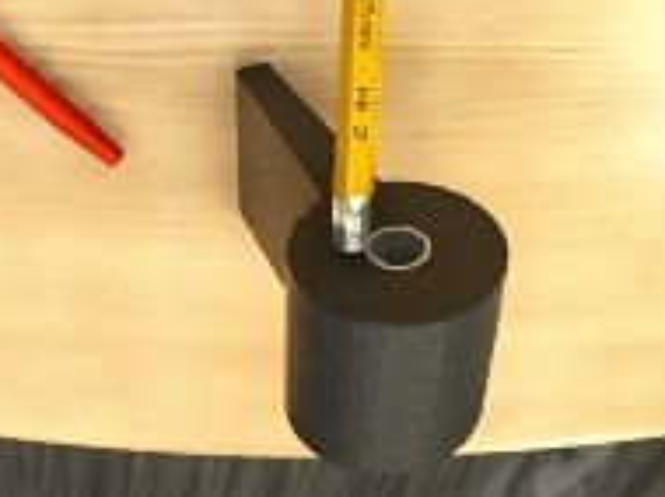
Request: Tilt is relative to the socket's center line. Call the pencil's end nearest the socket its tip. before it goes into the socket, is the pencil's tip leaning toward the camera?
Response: yes
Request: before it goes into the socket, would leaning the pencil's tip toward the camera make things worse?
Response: yes
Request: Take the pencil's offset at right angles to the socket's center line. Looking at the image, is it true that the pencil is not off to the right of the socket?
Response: Yes
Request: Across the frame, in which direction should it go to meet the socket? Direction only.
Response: right
